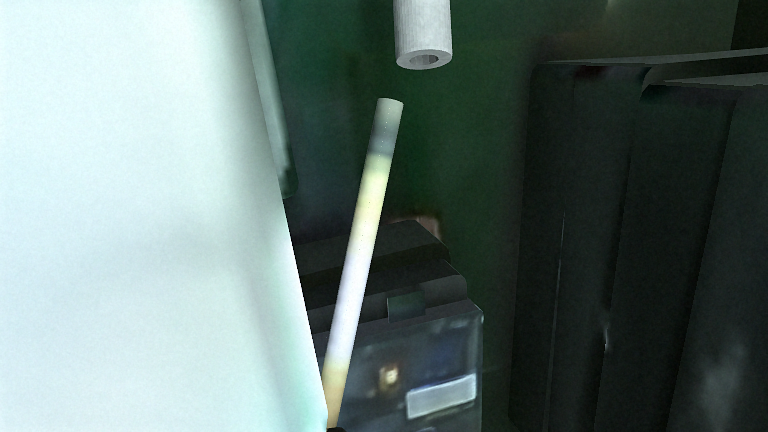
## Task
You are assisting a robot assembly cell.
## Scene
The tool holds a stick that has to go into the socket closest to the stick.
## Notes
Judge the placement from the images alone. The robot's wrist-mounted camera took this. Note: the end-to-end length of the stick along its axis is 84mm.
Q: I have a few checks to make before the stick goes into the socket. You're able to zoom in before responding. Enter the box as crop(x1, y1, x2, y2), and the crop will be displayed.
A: crop(240, 0, 520, 280)
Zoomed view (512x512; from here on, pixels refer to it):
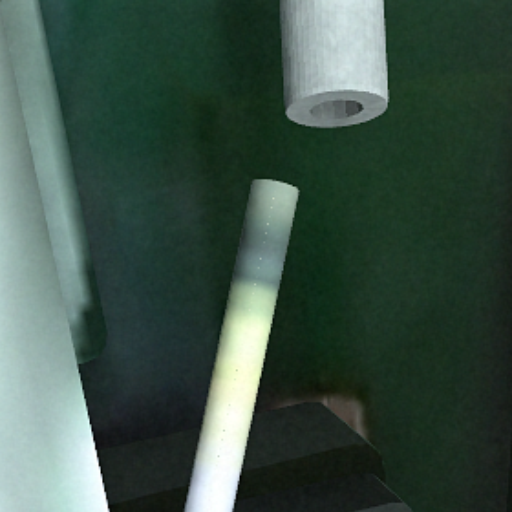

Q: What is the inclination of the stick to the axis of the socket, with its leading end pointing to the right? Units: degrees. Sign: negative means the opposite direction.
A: 15

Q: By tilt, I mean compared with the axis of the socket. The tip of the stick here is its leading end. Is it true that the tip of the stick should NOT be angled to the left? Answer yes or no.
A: no

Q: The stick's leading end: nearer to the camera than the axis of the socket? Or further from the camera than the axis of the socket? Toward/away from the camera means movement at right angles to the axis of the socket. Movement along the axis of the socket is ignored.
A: Nearer
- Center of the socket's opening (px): [336, 109]
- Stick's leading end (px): [275, 185]
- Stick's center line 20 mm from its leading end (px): [235, 381]
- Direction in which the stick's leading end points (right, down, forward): [0.20, -0.98, -0.03]
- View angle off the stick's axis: 78°
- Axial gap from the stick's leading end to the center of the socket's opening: 8.8 mm
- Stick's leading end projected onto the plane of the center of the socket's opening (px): [271, 98]
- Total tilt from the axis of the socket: 15°
